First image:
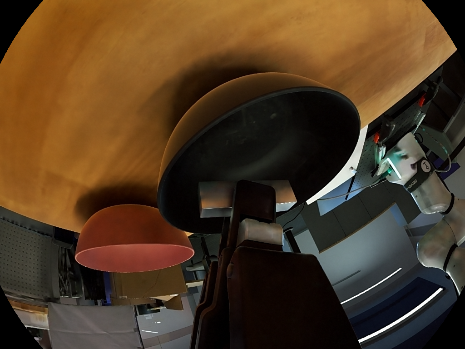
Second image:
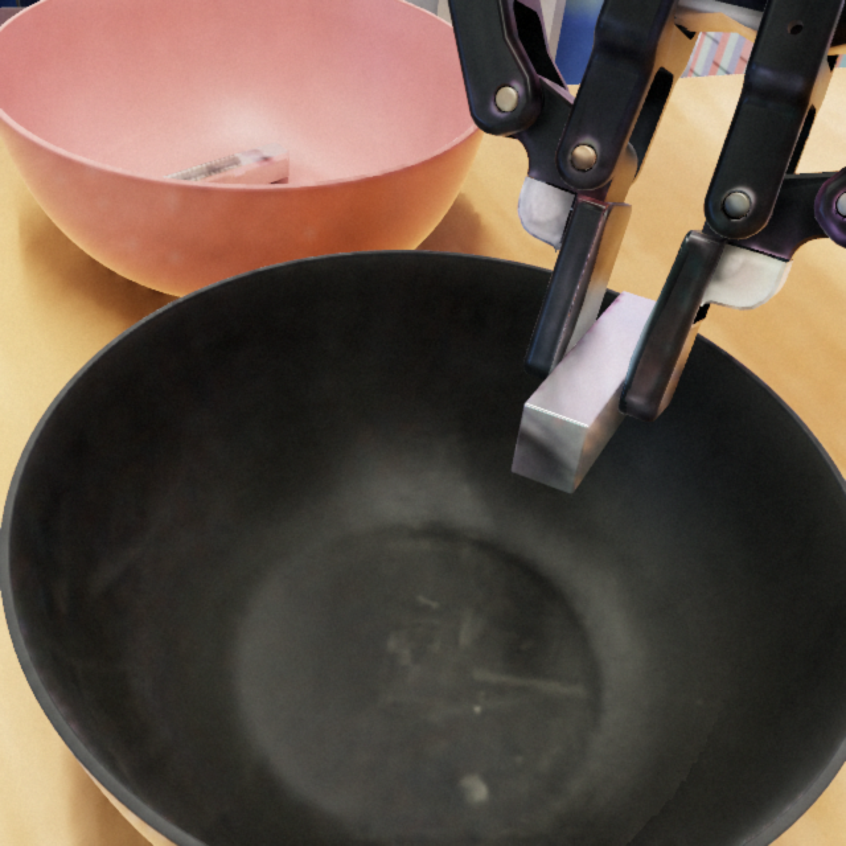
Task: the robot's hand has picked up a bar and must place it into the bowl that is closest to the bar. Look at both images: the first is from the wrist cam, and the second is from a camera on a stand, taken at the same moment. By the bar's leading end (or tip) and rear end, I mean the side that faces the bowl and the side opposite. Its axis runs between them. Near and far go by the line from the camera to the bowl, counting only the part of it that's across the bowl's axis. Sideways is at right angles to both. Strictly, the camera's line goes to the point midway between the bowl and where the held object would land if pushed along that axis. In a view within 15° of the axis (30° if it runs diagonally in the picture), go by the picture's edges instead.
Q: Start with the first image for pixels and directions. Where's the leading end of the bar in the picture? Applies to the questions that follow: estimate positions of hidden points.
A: (245, 186)

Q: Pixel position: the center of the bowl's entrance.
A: (273, 189)

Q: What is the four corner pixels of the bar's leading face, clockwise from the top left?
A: (198, 181), (288, 179), (279, 189), (196, 193)

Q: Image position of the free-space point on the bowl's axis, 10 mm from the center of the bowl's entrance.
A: (278, 199)

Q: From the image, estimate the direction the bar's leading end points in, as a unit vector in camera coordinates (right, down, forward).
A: [-0.19, -0.82, 0.54]

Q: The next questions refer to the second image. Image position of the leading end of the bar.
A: (591, 415)

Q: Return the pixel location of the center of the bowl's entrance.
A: (451, 485)

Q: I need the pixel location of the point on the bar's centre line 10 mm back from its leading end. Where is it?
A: (601, 375)

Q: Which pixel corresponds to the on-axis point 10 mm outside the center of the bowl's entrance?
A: (456, 449)

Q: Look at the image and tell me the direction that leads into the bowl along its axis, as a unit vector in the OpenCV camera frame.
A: [-0.09, 0.73, 0.68]

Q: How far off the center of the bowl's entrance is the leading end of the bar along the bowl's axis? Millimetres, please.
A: 4 mm

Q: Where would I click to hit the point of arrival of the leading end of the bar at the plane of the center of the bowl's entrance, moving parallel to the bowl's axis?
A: (588, 428)

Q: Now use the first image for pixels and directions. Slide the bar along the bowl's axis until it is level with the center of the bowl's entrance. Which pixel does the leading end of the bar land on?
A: (242, 181)

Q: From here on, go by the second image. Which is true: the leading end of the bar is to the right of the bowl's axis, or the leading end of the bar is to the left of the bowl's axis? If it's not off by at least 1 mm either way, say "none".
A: right

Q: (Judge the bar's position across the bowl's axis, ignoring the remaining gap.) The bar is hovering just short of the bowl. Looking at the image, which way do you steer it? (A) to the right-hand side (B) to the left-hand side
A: B

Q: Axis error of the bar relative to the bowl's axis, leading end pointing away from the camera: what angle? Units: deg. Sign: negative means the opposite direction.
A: -8

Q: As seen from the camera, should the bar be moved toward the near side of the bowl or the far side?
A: near

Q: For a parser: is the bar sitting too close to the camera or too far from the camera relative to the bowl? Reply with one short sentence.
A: It is too far from the camera.

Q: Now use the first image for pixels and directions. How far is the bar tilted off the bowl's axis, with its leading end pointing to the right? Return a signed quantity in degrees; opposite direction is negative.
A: 8

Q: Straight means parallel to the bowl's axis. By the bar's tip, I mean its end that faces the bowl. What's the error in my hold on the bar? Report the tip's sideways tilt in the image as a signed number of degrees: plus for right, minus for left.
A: 8°
